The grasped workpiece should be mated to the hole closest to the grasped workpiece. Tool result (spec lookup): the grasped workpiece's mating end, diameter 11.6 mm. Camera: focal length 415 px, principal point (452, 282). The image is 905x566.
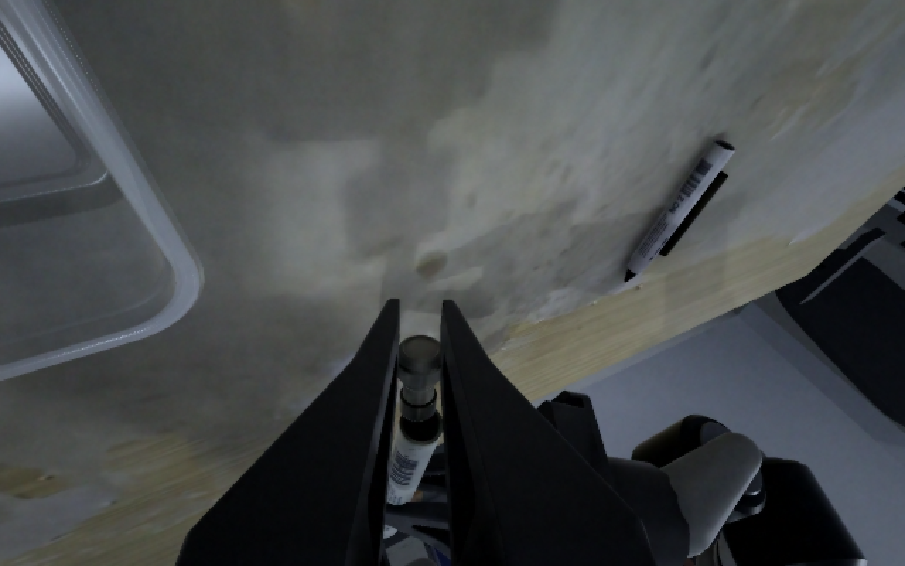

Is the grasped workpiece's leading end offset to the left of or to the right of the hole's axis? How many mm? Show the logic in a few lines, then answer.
Leading end at (417, 407), hole at (421, 423)
Gap along the axis ≈ 6.0 mm
Pushed straight in, it lands at (414, 416)
Its miss has a component of 8.8 px to the left
Scale that way ≈ 3.07 px/mm
Offset = 8.8 / 3.07 = 2.9 mm
=> 2.9 mm left
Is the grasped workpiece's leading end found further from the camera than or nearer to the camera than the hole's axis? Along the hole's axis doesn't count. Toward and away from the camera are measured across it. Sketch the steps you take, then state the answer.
Leading end at (417, 407), hole at (421, 423)
Gap along the axis ≈ 6.0 mm
Pushed straight in, it lands at (414, 416)
Its miss has a component of 3.9 px further from the camera
Scale that way ≈ 2.88 px/mm
Offset = 3.9 / 2.88 = 1.4 mm
=> further
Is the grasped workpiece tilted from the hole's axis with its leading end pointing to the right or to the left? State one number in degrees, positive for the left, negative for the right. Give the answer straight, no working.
-11
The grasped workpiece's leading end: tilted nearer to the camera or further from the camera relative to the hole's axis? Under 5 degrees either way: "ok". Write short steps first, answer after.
Leading end at (417, 407)
20 mm back along its center line: (420, 359)
If it were straight, that would be at (428, 374)
The difference has a component of 12.9 px further from the camera
At about 2.95 px/mm, that's 12.9 / 2.95 = 4.4 mm
Its back end leans asin(4.4 / 20) = 13° that way, so its leading end points nearer to the camera
=> nearer
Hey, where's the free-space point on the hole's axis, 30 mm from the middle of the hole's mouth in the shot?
(439, 374)
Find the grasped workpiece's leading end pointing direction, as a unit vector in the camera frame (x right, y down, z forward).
[-0.08, 0.86, 0.51]
